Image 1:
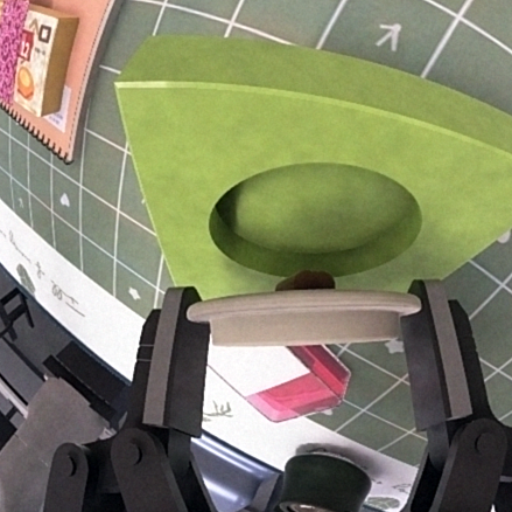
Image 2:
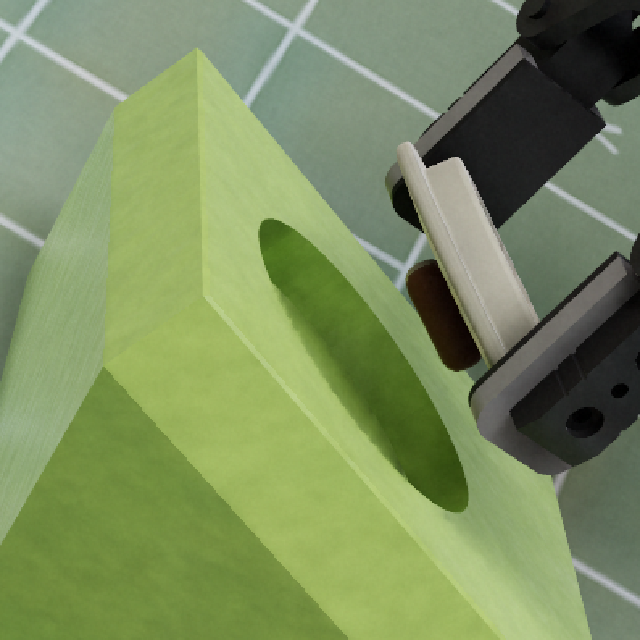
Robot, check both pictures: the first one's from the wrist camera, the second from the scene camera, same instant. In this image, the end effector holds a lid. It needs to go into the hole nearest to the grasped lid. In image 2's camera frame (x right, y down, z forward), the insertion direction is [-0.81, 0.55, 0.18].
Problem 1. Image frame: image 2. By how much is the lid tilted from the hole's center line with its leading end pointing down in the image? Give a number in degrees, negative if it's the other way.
-9
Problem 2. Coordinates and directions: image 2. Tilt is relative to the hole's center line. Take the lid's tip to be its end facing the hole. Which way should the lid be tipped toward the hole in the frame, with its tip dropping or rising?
dropping
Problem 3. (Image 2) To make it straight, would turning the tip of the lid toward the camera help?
No
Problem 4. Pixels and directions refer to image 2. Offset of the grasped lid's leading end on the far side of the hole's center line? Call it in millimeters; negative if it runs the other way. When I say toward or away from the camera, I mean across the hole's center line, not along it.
-5.0
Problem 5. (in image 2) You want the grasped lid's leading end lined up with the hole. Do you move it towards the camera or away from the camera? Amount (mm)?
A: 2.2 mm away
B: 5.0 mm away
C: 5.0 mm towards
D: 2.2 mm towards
B
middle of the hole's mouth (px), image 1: (316, 236)
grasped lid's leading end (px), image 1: (302, 275)
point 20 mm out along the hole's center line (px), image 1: (318, 300)
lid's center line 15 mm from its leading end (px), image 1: (305, 332)
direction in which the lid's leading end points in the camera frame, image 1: [-0.04, -0.98, 0.18]
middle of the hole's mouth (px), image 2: (365, 364)
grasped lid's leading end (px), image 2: (424, 324)
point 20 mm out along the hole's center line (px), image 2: (456, 301)
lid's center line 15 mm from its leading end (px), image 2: (501, 288)
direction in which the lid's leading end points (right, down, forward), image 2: [-0.90, 0.43, 0.04]
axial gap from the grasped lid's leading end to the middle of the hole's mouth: 13.9 mm
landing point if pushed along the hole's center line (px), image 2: (360, 368)
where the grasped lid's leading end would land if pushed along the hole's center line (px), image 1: (302, 231)
